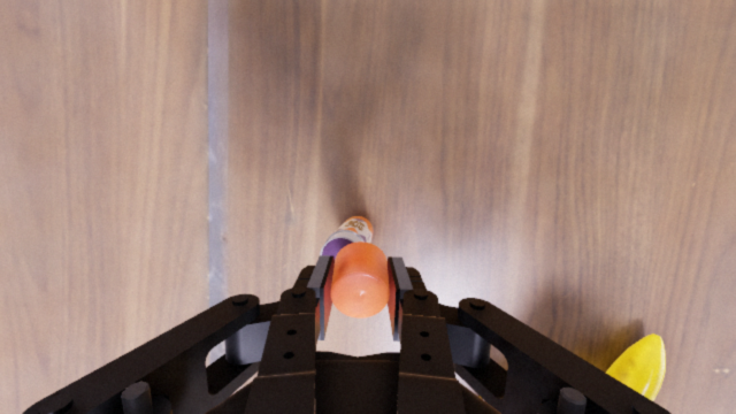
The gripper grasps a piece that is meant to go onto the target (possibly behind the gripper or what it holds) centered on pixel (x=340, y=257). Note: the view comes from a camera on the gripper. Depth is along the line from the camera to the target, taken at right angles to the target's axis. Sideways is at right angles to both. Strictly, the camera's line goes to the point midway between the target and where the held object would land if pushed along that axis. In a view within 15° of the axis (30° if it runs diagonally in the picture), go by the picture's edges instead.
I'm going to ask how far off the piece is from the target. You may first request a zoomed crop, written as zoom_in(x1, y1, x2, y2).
zoom_in(260, 180, 400, 320)
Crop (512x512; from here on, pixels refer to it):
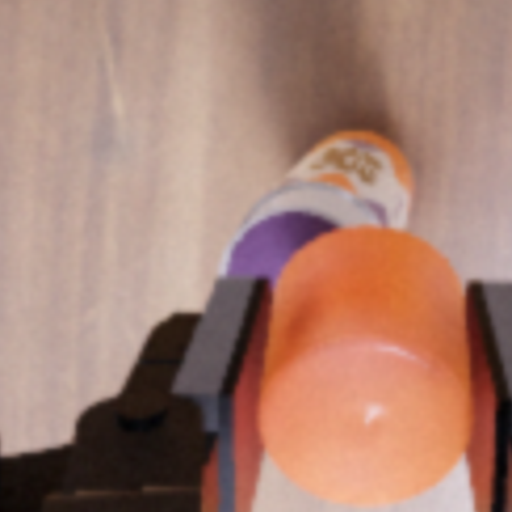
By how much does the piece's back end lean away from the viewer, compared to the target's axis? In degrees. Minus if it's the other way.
16
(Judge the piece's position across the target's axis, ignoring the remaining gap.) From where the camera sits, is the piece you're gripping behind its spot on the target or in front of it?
In front
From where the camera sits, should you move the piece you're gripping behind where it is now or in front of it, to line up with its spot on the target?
Behind
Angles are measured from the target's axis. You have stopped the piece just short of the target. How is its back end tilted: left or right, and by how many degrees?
Right, 12°
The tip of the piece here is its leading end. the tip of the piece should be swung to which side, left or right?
right
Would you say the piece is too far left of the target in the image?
No
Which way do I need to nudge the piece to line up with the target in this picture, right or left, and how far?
Left, 11 mm
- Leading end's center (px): (369, 309)
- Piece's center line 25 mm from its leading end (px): (365, 428)
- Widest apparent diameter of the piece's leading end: 193 px
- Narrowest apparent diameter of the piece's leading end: 162 px
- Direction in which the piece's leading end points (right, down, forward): [0.00, -0.41, 0.91]
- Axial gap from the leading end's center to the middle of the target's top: 18 mm
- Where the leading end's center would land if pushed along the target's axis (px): (379, 278)
